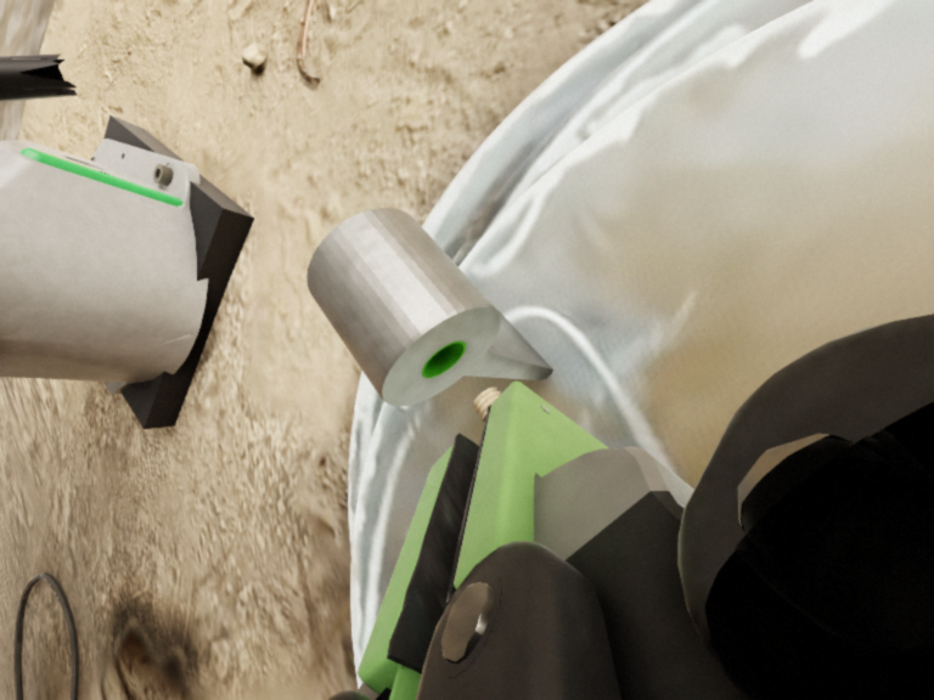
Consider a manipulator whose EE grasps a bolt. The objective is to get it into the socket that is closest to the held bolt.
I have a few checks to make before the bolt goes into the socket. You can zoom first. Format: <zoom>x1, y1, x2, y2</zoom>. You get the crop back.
<zoom>400, 300, 530, 430</zoom>
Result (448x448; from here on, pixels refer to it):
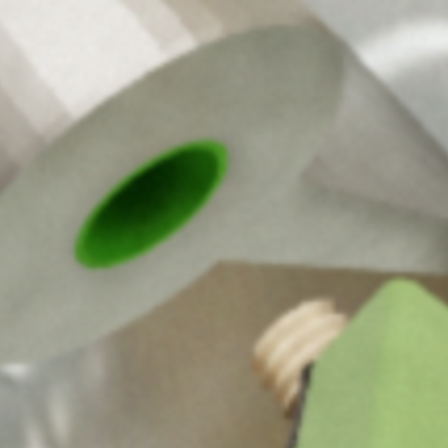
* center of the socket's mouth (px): [152, 205]
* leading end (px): [290, 330]
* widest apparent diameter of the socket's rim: 164 px
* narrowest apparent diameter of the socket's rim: 65 px
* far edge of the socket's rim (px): [172, 229]
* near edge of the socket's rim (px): [130, 179]
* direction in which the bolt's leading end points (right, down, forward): [-0.57, -0.70, 0.43]
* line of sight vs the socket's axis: 67 deg
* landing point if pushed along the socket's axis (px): [196, 212]

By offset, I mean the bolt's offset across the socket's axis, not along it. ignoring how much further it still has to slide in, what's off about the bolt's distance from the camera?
it's too far

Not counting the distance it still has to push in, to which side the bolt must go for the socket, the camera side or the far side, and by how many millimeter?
To the camera side, 4.5 mm.

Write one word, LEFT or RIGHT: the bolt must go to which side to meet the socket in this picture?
LEFT

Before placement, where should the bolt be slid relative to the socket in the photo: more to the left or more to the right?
It should be slid more to the left.

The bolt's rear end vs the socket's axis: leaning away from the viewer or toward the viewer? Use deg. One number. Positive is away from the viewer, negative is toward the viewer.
-3
